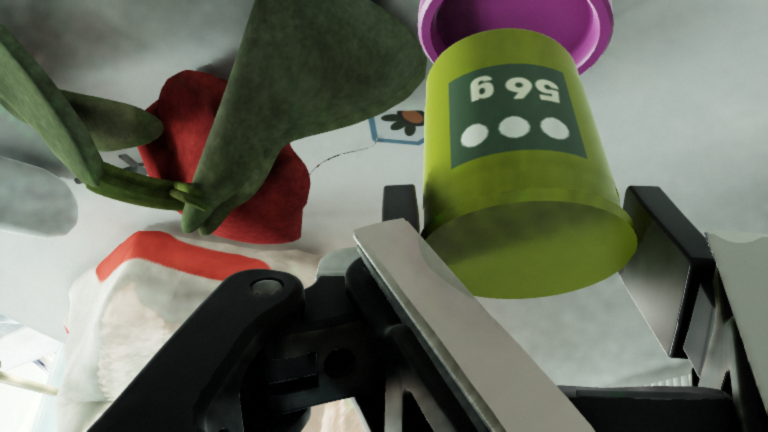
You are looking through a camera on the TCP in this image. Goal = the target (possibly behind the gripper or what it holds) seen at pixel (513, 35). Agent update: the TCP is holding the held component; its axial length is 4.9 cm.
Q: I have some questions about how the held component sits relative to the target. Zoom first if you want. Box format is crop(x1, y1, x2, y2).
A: crop(360, 0, 760, 400)
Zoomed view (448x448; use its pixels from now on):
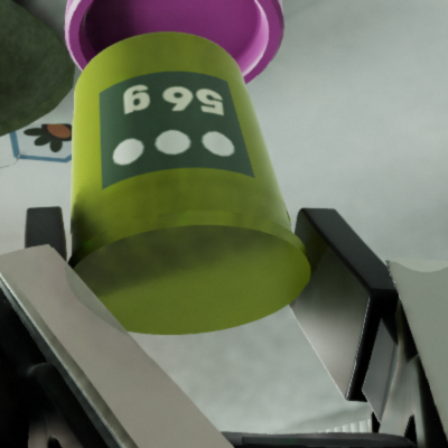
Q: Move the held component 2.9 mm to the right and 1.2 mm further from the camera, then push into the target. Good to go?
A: Not yet. Tilt the held component's rear end 6 degrees to the left, pivoting on its leading end. Then make that move, and slide it straight in.
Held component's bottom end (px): (156,88)
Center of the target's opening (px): (171,40)
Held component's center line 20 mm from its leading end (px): (163,162)
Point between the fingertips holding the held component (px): (175,244)
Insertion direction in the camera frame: [0.11, -0.88, 0.47]
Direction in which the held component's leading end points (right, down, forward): [0.00, -0.87, 0.50]
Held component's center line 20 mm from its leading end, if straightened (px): (153,163)
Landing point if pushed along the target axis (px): (159,36)
